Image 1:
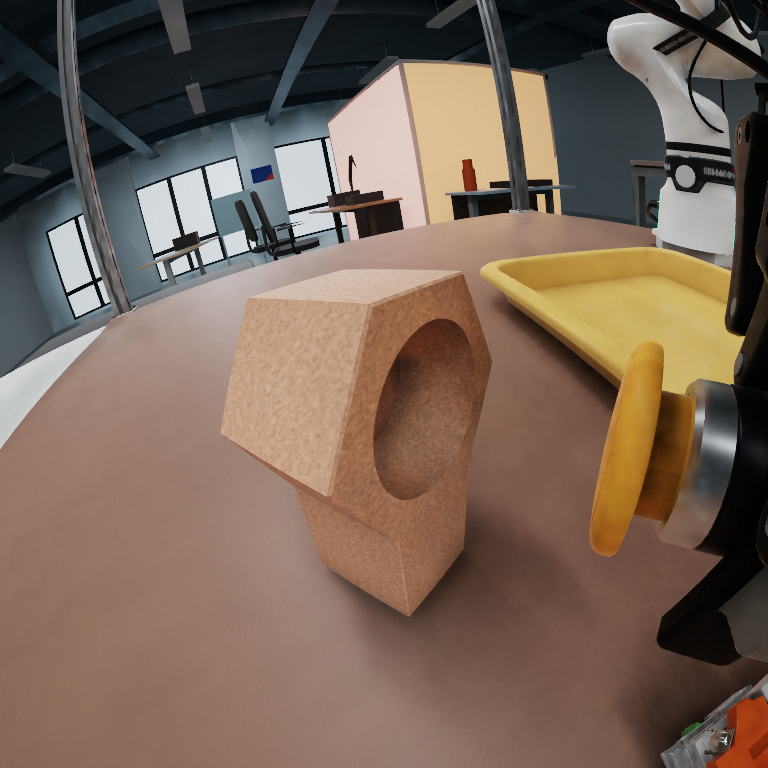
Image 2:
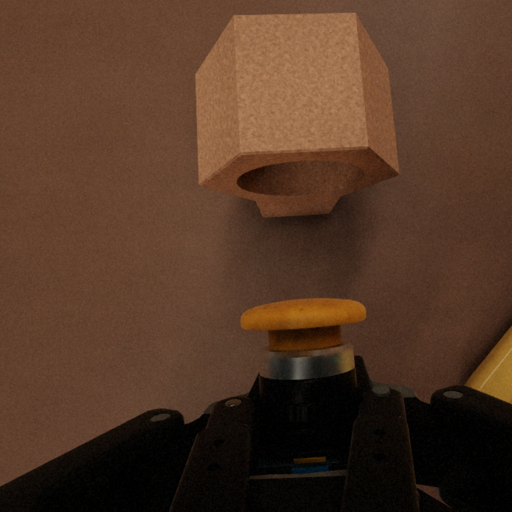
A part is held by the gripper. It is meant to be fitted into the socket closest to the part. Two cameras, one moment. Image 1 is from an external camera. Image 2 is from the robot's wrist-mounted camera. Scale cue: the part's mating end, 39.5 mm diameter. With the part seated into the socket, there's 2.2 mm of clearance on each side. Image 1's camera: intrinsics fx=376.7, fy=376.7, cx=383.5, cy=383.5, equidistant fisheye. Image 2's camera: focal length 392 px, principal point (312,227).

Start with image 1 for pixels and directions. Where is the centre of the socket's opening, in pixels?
(433,412)

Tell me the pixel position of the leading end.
(605,443)

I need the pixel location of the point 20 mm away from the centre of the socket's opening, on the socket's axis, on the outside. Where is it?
(512,433)

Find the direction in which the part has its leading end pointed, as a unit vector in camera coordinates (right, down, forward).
[-0.77, -0.17, 0.61]

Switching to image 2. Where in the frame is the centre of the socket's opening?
(301,180)

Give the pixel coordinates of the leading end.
(302,298)

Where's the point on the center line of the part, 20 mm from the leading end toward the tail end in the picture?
(306,364)

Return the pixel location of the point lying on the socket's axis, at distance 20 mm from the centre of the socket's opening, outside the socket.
(305,238)

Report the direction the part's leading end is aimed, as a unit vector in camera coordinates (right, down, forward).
[-0.07, -0.98, 0.16]

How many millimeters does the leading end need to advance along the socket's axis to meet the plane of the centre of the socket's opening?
40.0 mm

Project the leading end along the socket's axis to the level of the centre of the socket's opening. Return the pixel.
(294,177)

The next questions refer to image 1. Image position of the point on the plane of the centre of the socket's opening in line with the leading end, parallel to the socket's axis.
(427,398)

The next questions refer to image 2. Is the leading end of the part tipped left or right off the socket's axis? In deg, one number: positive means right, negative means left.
0

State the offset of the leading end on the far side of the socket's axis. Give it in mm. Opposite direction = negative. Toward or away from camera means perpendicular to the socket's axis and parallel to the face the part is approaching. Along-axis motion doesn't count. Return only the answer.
-4.9

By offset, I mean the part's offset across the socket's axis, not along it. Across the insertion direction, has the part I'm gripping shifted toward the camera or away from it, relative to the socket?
It has shifted toward the camera.

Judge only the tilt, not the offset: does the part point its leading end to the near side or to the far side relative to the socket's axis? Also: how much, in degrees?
1° to the far side

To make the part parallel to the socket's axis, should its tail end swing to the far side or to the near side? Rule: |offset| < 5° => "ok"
ok
